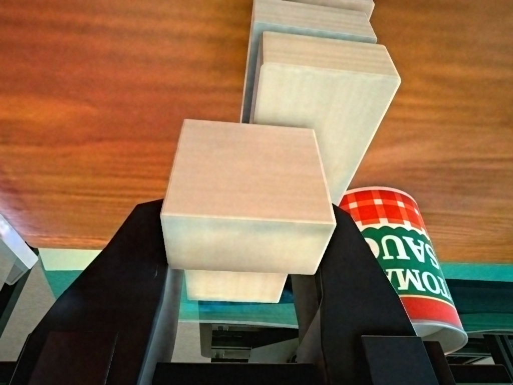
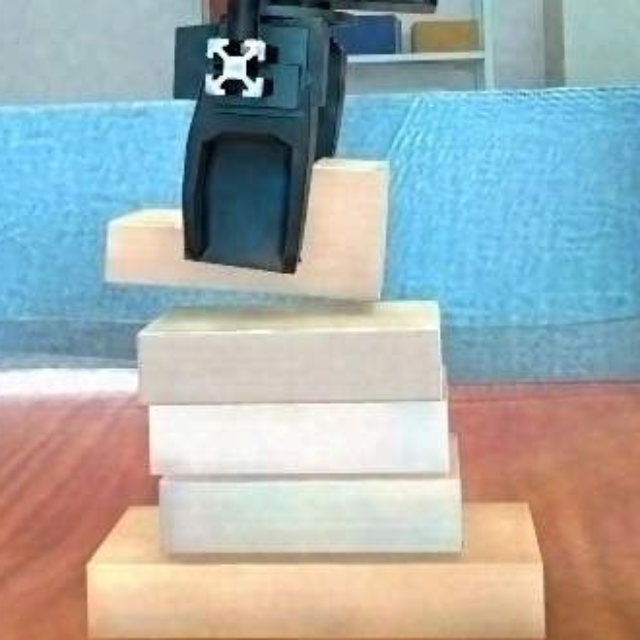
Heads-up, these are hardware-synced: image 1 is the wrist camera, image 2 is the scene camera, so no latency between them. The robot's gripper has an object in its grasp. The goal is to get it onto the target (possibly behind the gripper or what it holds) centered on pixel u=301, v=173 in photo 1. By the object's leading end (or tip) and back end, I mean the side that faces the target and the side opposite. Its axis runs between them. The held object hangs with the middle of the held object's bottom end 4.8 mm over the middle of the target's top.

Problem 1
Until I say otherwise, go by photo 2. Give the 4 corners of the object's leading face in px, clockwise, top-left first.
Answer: (103, 283), (139, 261), (383, 277), (379, 301)
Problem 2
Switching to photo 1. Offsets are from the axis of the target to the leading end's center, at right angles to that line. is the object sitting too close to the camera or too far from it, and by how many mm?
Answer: too far from the camera, 9 mm
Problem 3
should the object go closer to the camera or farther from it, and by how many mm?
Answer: closer to the camera, 9 mm
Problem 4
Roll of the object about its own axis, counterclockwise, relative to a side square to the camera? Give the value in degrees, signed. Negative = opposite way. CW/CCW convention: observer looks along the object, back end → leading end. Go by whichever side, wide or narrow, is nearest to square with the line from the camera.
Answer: -3
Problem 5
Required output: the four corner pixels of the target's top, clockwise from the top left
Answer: (259, 62), (406, 77), (324, 236), (237, 231)
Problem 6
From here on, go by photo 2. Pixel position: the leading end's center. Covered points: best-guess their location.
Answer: (251, 280)
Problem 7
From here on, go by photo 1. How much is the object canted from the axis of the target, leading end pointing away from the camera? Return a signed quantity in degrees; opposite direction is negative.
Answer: 5
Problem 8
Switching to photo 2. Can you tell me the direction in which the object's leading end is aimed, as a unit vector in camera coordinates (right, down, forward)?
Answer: [-0.06, 1.00, -0.02]
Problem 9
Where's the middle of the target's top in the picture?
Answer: (295, 314)
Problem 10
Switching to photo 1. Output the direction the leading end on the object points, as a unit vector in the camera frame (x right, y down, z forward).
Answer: [-0.02, -0.72, 0.70]
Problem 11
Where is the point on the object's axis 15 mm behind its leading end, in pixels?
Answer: (239, 254)
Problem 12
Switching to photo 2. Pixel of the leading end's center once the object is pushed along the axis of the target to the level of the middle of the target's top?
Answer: (251, 301)
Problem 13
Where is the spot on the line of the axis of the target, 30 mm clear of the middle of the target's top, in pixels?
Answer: (291, 173)
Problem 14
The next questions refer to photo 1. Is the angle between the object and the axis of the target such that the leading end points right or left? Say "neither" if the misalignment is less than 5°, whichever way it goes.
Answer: neither
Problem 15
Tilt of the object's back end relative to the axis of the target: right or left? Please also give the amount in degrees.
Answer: 1° right
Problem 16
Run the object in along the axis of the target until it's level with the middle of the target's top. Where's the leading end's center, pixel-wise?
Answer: (241, 197)
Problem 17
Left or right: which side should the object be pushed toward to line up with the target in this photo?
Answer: right
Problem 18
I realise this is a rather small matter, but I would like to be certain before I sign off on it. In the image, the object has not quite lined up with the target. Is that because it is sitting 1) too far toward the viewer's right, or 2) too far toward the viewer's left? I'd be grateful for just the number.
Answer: 2
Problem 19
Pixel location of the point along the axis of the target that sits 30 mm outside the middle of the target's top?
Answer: (313, 276)
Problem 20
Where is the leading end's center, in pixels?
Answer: (240, 210)
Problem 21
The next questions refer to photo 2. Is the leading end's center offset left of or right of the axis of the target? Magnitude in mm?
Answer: 10 mm left
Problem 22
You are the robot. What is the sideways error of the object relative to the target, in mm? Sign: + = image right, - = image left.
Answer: -10 mm
